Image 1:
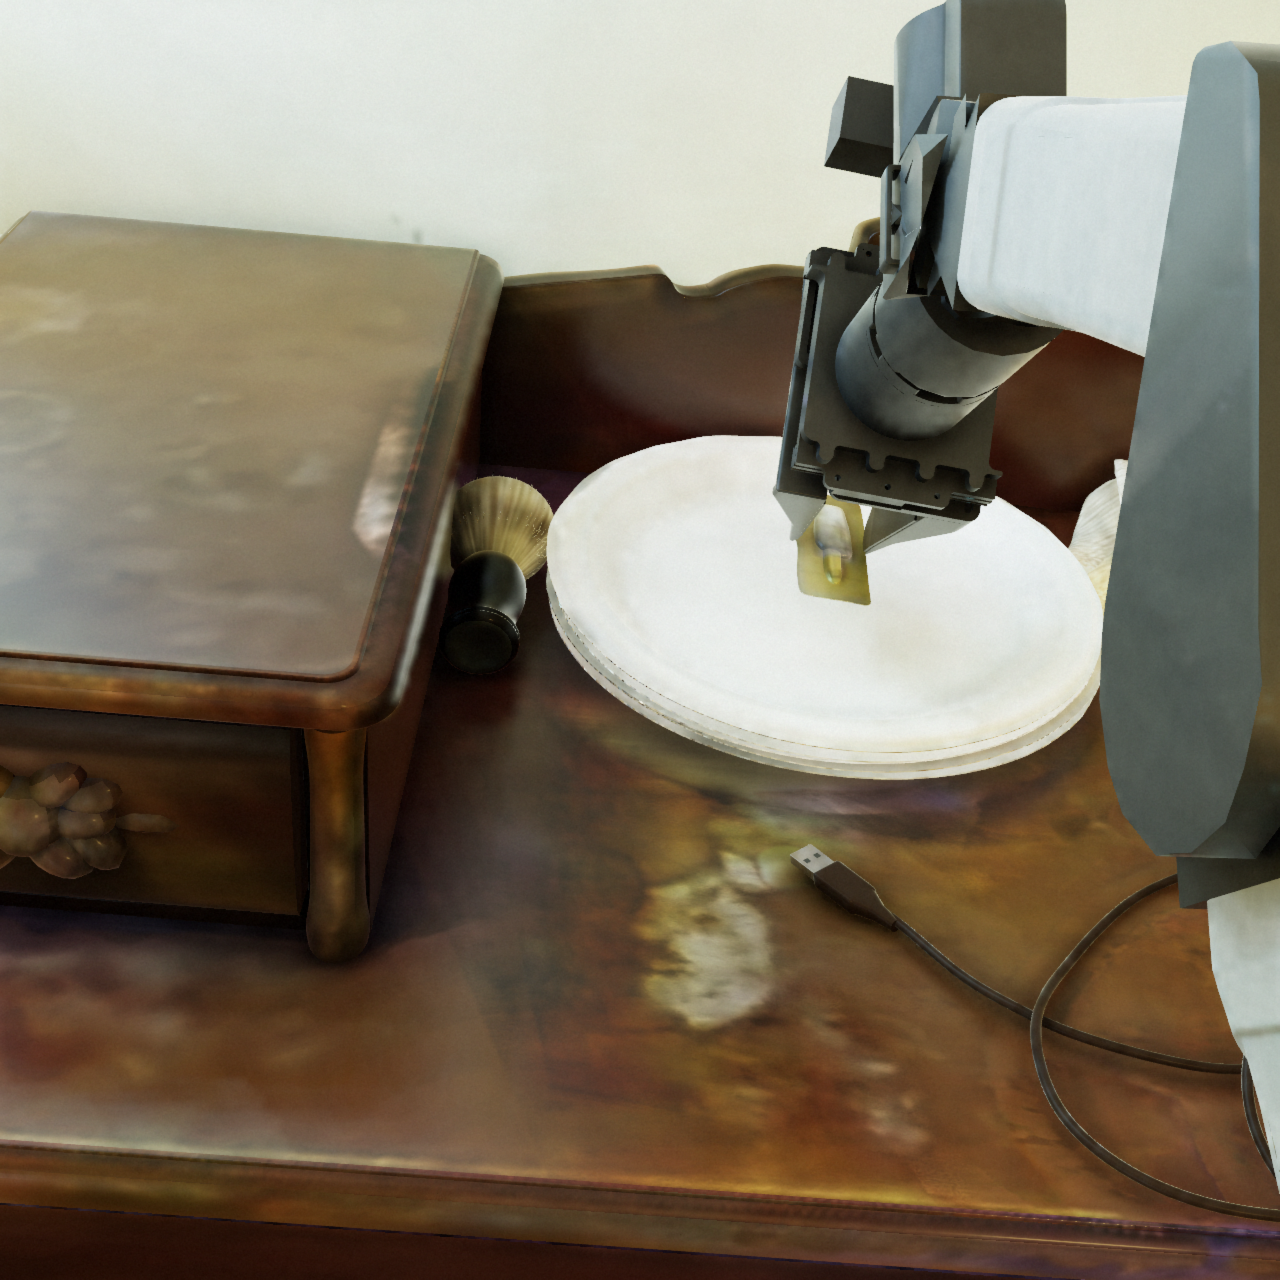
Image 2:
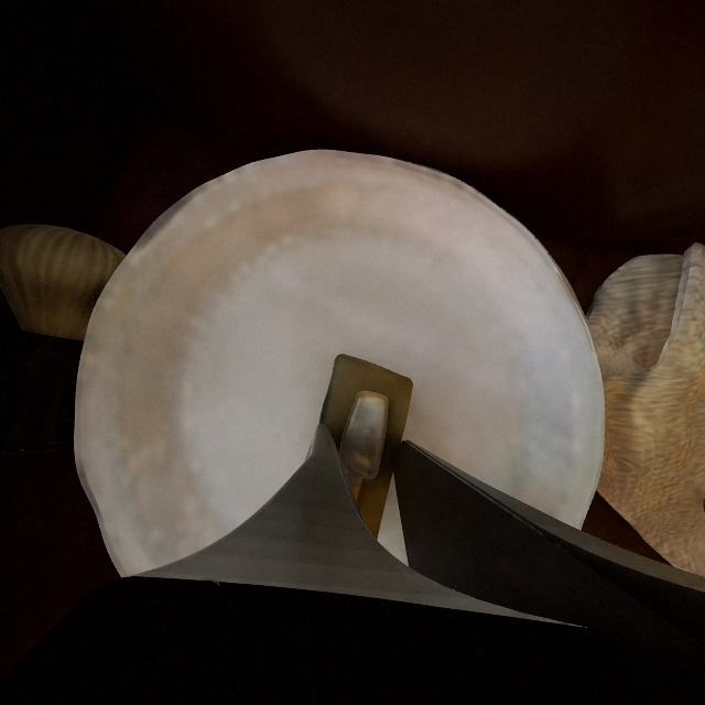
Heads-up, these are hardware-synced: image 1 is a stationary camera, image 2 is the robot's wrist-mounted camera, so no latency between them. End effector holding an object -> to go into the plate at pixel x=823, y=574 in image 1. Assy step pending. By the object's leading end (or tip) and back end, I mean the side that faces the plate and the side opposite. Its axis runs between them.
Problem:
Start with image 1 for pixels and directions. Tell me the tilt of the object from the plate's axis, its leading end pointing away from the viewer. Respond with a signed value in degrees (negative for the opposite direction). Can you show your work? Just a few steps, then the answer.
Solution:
If it were straight, the object would be seen about 59° from end-on
It's seen about 52° from end-on
Its back end leans 59 - 52 = 7° toward the viewer, so its leading end points away from the viewer
Answer: 7
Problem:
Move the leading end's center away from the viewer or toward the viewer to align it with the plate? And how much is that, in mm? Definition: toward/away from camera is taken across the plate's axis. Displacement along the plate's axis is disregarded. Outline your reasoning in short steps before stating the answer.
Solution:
Leading end at (828, 545), plate at (823, 574)
Gap along the axis ≈ 26.0 mm
Pushed straight in, it lands at (820, 594)
Its miss has a component of 20.4 px toward the viewer
Scale that way ≈ 1.16 px/mm
Offset = 20.4 / 1.16 = 17.6 mm
Answer: 17.6 mm away
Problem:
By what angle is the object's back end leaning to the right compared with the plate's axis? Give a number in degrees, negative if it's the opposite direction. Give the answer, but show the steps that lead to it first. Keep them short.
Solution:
Leading end at (828, 545)
10 mm back along its center line: (834, 528)
If it were straight, that would be at (832, 526)
The difference has a component of 3.2 px to the right
At about 2.28 px/mm, that's 3.2 / 2.28 = 1.4 mm
Its back end leans asin(1.4 / 10) = 8° that way, so its leading end points to the left
Answer: 8
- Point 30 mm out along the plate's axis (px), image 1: (833, 518)
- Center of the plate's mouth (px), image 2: (362, 406)
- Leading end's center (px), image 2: (355, 453)
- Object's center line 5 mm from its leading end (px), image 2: (358, 458)
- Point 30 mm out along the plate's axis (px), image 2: (373, 411)
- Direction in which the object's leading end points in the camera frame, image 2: [-0.18, -0.06, 0.98]
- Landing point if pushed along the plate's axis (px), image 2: (349, 441)
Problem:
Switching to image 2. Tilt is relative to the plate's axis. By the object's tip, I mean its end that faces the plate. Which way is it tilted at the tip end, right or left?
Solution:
left
